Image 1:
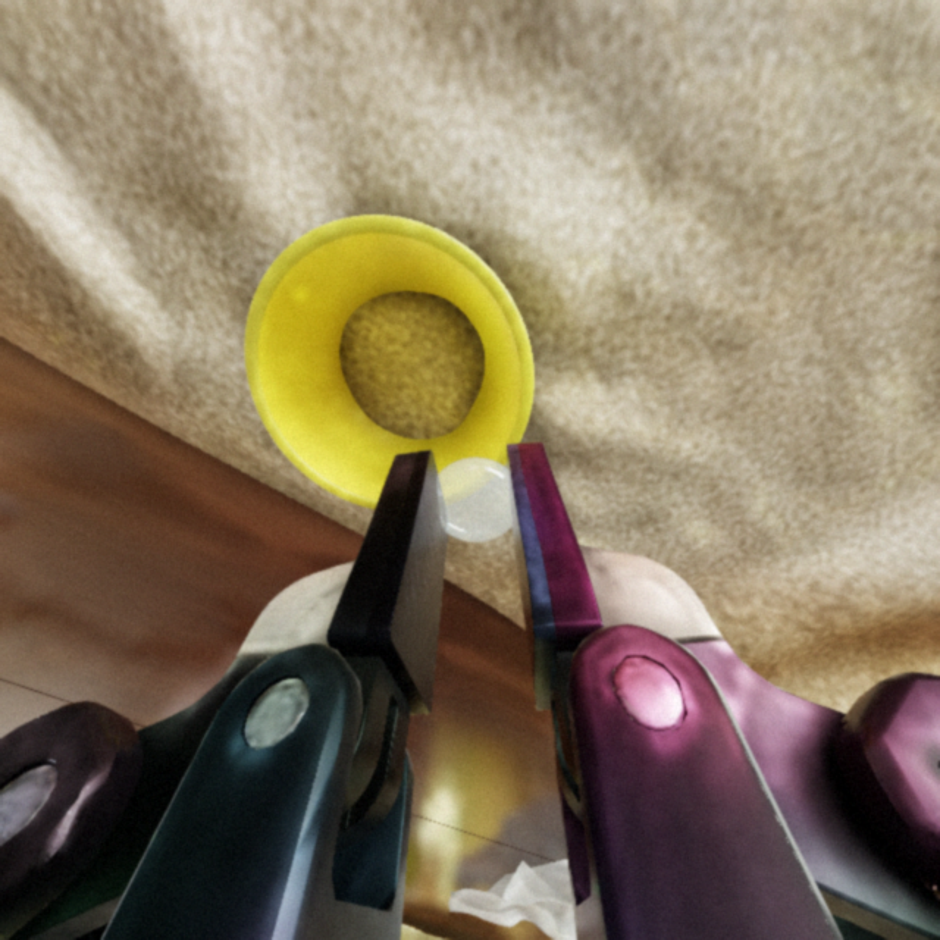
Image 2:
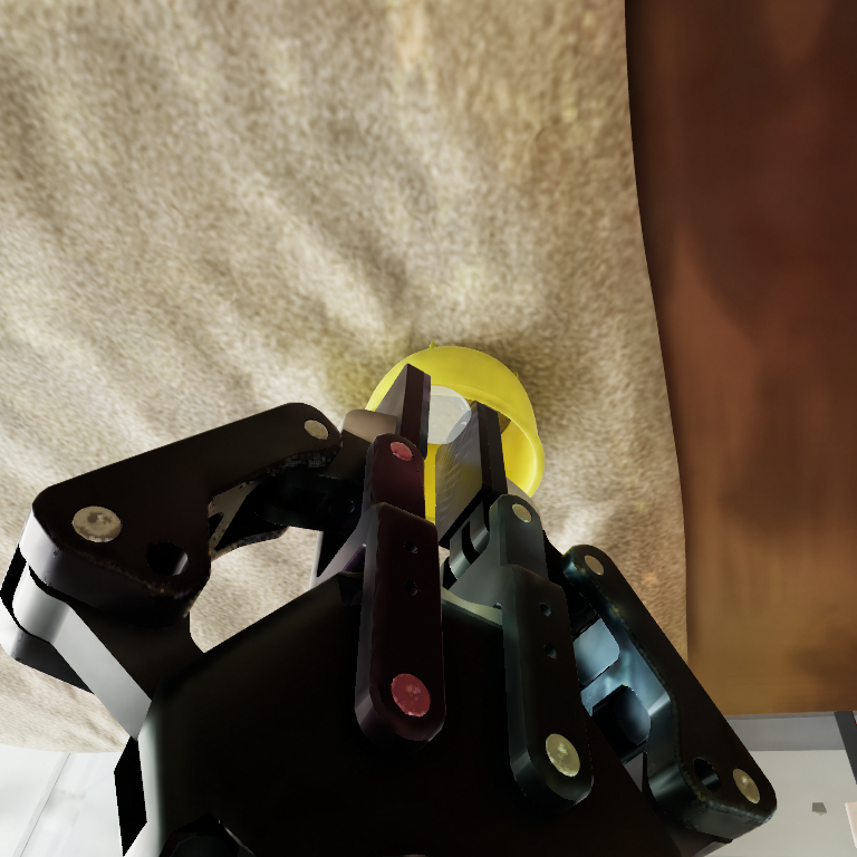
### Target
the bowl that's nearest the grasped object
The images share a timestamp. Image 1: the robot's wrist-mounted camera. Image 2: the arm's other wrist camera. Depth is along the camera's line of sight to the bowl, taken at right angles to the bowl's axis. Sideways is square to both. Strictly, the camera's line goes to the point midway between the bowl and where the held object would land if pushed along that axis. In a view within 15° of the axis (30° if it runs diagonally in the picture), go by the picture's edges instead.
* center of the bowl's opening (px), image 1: (389, 391)
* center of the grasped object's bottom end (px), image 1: (475, 493)
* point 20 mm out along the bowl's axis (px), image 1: (355, 417)
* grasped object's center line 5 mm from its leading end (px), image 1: (475, 505)
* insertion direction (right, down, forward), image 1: [0.03, -0.42, 0.91]
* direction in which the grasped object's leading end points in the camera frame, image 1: [0.02, -0.43, 0.90]
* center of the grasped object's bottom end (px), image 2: (437, 407)
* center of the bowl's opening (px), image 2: (444, 464)
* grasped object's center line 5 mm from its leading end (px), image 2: (435, 420)
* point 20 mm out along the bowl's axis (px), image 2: (437, 515)
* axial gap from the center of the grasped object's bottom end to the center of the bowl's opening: 5.2 mm
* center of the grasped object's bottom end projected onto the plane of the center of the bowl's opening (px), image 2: (439, 395)
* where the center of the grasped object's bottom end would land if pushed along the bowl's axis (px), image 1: (475, 482)

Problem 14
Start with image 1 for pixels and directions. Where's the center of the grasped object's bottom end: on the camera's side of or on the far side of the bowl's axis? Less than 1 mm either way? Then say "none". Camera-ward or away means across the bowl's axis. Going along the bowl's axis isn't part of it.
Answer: far side

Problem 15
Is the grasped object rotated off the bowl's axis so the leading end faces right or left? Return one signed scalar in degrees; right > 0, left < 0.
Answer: -1

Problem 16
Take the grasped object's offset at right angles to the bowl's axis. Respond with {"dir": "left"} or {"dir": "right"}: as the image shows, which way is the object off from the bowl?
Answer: {"dir": "right"}

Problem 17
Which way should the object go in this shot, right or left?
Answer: It should go left.

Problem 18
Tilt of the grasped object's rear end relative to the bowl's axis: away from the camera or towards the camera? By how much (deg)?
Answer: 0°

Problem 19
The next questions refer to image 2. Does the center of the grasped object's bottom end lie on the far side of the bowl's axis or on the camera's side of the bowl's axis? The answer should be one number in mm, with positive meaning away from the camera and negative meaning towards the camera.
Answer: -27.0

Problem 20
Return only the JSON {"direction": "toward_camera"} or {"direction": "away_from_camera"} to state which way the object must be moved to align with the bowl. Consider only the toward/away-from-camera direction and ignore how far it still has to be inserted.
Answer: {"direction": "away_from_camera"}
